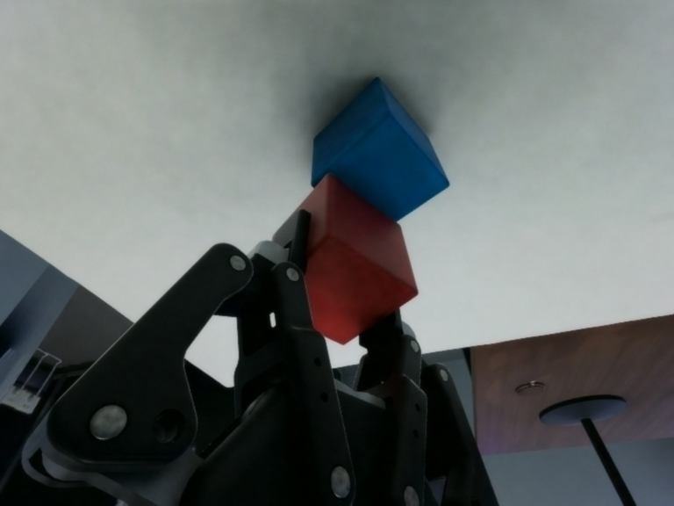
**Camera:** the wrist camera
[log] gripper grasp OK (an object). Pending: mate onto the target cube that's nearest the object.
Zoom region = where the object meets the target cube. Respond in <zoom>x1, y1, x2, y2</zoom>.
<zoom>180, 0, 570, 390</zoom>
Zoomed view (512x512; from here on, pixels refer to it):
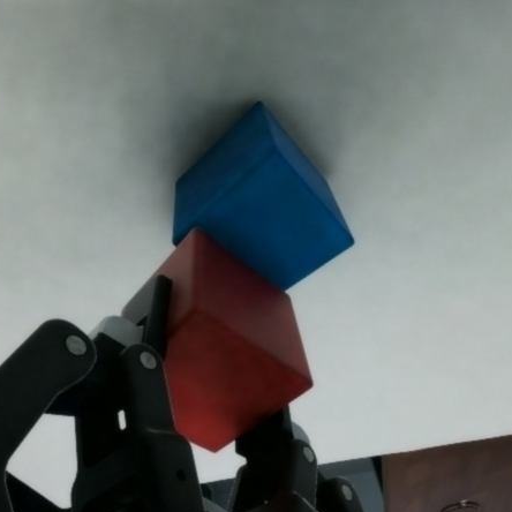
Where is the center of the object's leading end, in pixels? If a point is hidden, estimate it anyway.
[205, 302]
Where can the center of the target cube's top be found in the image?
[264, 244]
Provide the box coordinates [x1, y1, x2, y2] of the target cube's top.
[169, 149, 357, 313]
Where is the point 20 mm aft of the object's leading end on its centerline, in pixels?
[205, 334]
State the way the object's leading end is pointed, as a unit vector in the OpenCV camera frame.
[-0.01, -0.66, 0.75]
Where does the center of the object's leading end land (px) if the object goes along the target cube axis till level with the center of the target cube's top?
[205, 295]
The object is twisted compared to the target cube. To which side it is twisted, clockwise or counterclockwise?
Counterclockwise
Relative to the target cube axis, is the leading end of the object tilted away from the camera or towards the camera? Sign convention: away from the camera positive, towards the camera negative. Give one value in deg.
5
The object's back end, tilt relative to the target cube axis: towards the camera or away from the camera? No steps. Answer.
Towards
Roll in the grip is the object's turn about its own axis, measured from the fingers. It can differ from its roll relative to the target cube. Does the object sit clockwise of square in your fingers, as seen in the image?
No
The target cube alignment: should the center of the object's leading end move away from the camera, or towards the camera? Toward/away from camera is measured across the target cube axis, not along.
Towards
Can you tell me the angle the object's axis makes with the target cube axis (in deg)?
5
